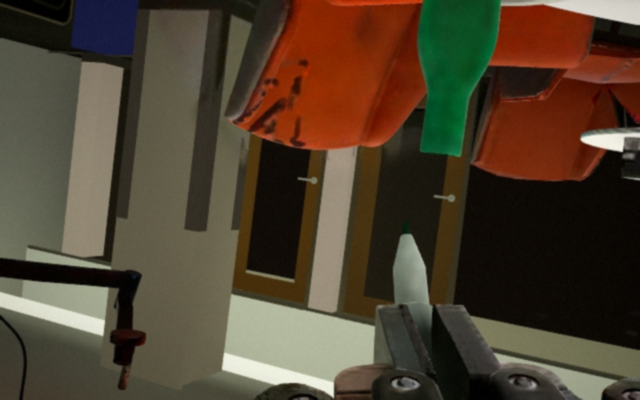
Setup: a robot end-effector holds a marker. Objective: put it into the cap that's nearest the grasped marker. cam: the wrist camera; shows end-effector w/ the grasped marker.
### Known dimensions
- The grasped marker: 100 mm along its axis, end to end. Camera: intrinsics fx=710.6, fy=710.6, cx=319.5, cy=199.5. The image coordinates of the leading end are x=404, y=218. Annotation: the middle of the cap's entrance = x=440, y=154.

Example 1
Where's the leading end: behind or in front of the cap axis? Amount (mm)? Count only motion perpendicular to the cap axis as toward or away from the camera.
Can't tell exactly from this view: somewhere between 20.0 mm in front and 6.0 mm behind. A closer look or another angle would help.
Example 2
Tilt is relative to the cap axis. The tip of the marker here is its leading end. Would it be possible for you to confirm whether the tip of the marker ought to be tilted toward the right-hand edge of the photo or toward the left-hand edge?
It ought to be tilted toward the right-hand edge.
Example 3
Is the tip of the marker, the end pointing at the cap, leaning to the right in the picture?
No
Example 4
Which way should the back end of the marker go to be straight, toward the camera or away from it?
Away from the camera, by 28°.
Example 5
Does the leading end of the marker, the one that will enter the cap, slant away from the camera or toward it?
away
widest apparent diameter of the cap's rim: 36 px
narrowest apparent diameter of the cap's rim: 1 px
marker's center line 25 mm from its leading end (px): x=412, y=309
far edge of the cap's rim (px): x=439, y=154
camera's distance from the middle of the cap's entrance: 18.9 cm
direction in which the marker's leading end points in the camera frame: [-0.02, -0.89, 0.45]
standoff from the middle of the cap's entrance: 18.1 mm
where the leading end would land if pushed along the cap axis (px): x=414, y=150
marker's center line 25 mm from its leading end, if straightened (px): x=392, y=311
